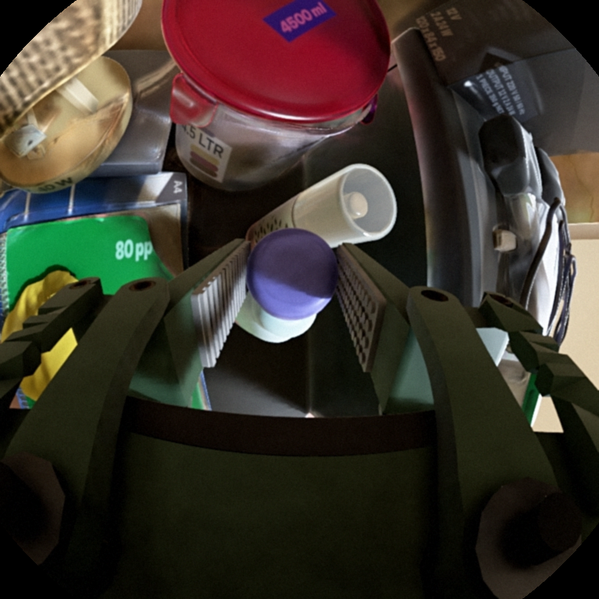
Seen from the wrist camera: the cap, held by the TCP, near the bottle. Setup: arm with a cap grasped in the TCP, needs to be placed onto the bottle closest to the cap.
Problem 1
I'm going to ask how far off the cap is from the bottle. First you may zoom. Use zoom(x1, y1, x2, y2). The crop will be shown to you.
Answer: zoom(190, 180, 400, 390)
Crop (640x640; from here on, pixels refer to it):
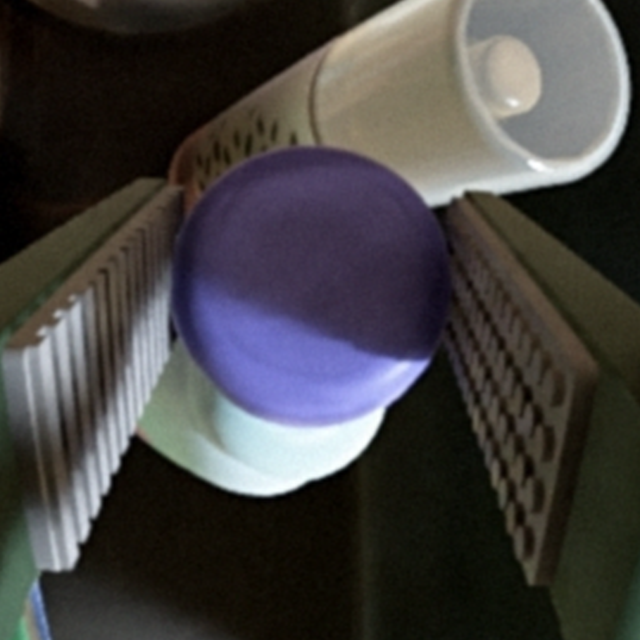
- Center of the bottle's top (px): [302, 383]
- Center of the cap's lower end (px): [309, 298]
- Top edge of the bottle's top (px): [316, 284]
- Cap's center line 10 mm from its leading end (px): [310, 281]
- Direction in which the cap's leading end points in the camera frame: [-0.04, 0.18, 0.98]
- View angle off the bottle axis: 25 degrees
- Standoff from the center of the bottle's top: 20.6 mm
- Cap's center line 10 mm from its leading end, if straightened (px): [337, 299]
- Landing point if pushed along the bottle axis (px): [263, 298]

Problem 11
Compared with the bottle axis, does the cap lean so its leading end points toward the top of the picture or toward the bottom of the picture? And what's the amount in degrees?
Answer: 12 degrees down

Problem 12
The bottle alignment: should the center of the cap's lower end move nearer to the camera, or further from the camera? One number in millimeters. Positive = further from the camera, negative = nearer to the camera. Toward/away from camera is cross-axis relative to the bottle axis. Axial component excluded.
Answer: +10.4

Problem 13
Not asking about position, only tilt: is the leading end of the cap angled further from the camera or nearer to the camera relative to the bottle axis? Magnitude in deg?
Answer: 26 degrees further

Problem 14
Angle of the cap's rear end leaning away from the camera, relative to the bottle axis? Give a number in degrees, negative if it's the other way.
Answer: -26
